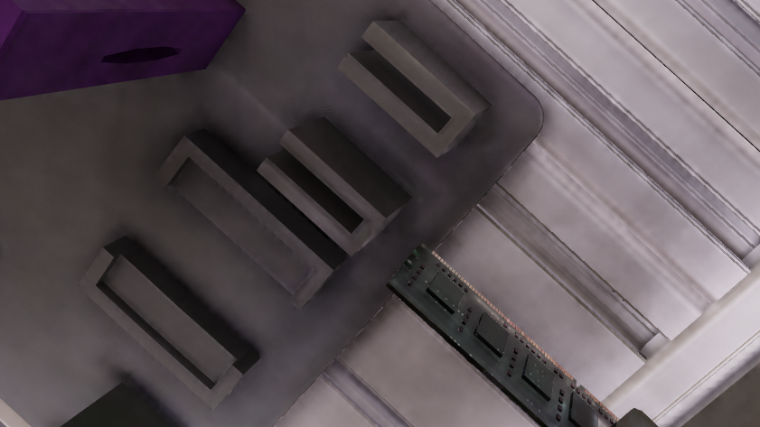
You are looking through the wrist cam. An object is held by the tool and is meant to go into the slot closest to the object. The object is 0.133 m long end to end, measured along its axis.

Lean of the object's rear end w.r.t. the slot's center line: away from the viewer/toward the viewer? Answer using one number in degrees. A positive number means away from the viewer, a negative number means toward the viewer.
0
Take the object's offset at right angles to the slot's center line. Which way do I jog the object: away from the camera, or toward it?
away
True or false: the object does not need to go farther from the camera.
False
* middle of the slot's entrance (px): (145, 54)
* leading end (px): (405, 261)
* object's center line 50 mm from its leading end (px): (561, 400)
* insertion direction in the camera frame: [-0.75, -0.66, 0.02]
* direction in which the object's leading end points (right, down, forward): [-0.75, -0.66, 0.02]
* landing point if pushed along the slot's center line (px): (154, 38)
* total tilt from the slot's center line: 0 degrees
